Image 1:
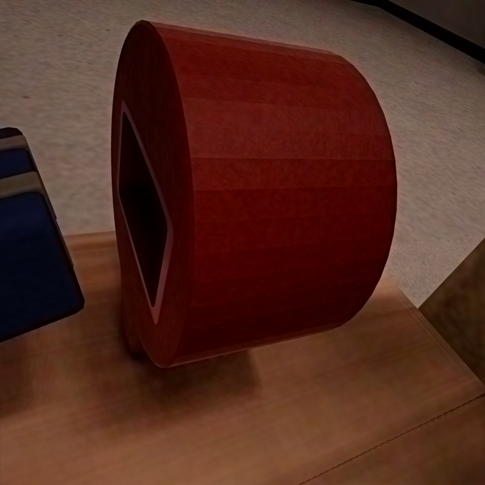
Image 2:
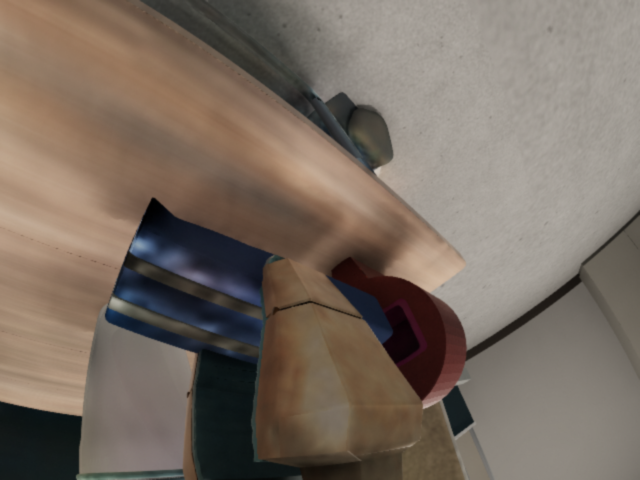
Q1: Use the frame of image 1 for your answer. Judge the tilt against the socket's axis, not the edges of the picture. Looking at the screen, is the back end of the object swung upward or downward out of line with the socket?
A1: downward

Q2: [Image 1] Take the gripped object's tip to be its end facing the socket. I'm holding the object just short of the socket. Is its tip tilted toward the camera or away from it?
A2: Toward the camera.
